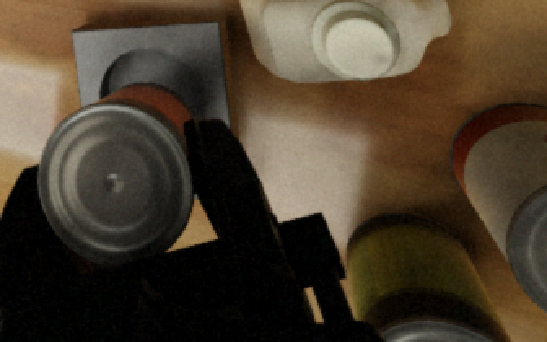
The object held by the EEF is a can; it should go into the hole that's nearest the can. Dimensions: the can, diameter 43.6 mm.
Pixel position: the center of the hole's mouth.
[150, 102]

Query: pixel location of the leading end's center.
[145, 138]

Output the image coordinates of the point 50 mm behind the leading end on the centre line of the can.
[120, 173]

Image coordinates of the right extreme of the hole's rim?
[206, 109]

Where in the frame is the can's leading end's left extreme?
[92, 131]

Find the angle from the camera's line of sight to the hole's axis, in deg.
24.9°

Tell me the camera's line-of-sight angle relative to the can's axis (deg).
14.2°

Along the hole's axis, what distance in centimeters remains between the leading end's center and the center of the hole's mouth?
1.99 cm

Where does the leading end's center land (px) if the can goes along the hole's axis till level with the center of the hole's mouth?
[159, 121]

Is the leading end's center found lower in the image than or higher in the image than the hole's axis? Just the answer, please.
Lower

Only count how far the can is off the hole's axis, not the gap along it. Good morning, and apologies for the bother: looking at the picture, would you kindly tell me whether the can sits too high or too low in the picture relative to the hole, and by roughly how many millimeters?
Too low, by 7.6 mm

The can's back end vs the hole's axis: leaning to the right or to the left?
Right

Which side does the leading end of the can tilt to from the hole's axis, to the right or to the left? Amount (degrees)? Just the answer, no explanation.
Left, 8.5°

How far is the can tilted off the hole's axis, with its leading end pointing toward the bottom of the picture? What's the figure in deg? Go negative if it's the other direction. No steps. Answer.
10.9

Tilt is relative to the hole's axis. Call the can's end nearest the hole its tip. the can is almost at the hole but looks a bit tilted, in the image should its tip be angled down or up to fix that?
its tip should be angled up.
